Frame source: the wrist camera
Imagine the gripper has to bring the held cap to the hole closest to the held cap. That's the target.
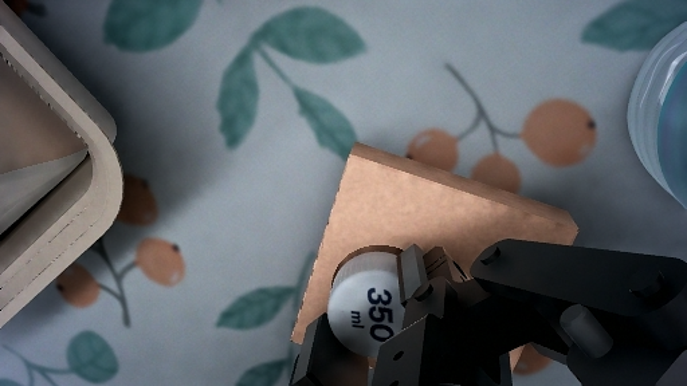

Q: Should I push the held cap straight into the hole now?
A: Yes. It's lined up and straight, so guide it straight in.
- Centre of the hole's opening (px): (380, 291)
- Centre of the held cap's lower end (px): (378, 294)
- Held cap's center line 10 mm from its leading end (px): (377, 309)
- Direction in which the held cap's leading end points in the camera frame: [0.10, -0.30, 0.95]
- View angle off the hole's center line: 27.0°
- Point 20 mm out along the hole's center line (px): (375, 322)
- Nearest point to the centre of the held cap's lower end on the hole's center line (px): (380, 294)
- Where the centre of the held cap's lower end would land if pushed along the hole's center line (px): (379, 291)
